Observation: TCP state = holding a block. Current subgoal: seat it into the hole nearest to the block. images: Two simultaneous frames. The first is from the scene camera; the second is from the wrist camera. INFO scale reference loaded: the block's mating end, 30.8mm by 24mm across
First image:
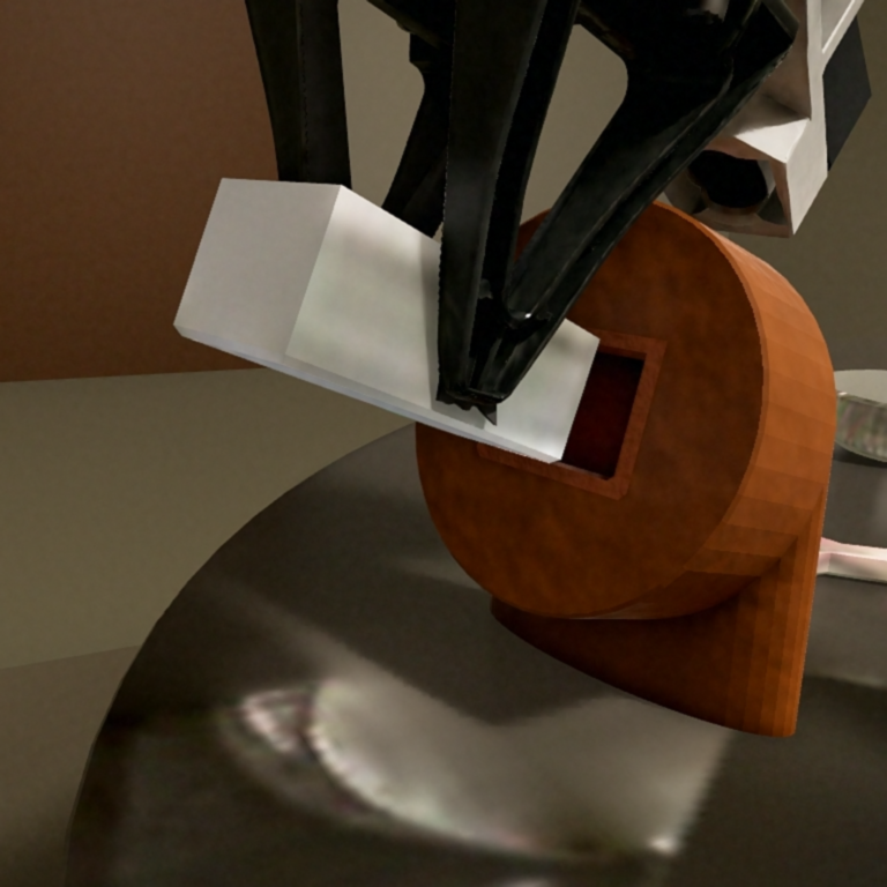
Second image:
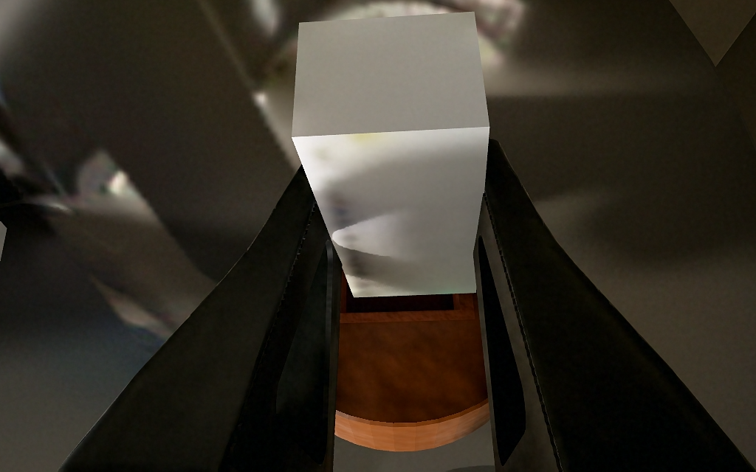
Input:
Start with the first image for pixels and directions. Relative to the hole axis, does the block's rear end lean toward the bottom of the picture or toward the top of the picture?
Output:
Up

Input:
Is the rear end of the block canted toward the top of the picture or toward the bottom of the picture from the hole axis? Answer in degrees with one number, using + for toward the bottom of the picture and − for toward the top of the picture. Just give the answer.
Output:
-5

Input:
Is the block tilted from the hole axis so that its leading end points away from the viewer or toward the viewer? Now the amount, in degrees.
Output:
1° away

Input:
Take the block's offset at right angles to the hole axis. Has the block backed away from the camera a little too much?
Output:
Yes
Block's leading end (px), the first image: x=516, y=387
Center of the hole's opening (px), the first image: x=563, y=402
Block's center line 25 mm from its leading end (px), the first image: x=430, y=348
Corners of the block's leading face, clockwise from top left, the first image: x=478, y=317, x=600, y=339, x=558, y=465, x=441, y=430
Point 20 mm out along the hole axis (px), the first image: x=498, y=383
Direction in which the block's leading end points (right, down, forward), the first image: [0.64, 0.22, 0.73]
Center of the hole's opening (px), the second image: x=398, y=270
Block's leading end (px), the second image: x=412, y=251
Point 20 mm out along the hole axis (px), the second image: x=397, y=231
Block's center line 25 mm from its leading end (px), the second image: x=411, y=203
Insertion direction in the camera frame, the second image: [0.04, 0.53, 0.85]
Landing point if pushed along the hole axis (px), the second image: x=411, y=271
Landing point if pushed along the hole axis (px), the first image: x=550, y=396

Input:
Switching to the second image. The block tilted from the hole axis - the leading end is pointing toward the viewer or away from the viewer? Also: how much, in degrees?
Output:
5° away

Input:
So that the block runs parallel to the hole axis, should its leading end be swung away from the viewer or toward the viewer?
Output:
Toward
